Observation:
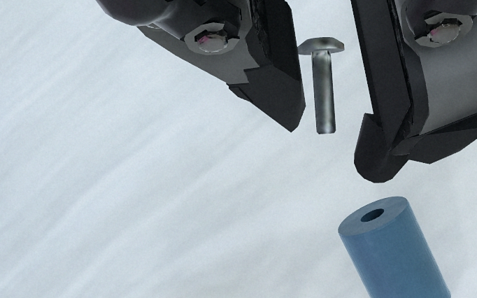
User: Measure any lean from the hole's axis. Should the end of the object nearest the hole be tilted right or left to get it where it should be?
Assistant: right

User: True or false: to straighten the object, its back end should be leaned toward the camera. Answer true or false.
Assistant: true

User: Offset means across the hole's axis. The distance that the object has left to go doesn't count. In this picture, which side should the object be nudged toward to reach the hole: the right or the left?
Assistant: It should be nudged toward the right.
